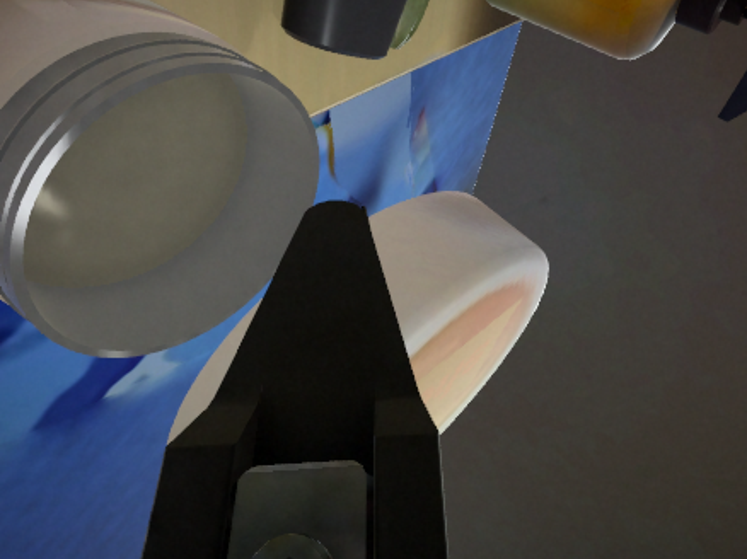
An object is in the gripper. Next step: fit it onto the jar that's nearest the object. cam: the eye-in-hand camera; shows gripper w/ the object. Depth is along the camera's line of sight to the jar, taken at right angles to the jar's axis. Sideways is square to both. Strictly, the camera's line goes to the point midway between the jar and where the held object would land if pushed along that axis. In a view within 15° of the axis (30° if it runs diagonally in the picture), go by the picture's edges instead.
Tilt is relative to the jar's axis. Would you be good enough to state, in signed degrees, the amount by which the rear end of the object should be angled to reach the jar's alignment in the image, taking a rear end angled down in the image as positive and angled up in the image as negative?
-7.9°
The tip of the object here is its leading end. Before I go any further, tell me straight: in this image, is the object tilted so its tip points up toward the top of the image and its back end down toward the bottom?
Yes
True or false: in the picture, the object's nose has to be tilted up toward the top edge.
False
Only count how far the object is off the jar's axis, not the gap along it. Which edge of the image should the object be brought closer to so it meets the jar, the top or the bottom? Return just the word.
top
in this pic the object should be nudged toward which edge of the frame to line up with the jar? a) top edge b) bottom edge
a
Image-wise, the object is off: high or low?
Low
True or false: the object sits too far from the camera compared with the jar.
True
